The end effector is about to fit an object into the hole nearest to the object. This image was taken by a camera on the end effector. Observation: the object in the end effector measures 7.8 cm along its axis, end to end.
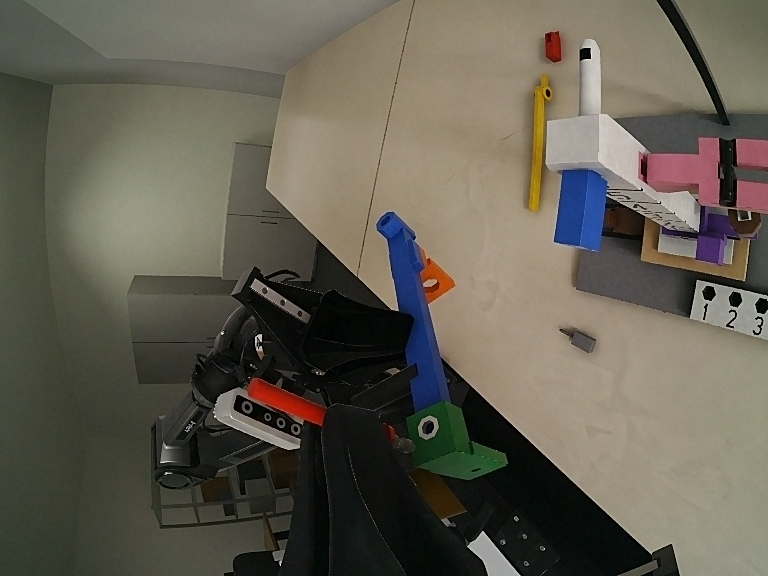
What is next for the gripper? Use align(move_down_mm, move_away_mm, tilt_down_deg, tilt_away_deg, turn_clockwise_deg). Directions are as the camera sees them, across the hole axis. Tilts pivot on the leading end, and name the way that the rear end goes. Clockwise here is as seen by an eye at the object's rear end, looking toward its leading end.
align(-11.0, 4.7, 0, -1, 0)

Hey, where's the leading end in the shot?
(412, 447)

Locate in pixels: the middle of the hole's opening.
(428, 427)

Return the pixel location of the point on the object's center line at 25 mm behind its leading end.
(373, 434)

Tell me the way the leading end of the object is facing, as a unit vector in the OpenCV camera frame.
[0.65, 0.50, 0.57]

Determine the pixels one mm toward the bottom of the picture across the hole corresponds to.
2.1

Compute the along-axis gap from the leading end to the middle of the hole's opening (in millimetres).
11 mm

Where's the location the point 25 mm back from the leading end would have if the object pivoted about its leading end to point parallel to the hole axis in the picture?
(373, 435)

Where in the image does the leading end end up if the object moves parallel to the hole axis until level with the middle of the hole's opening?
(427, 452)
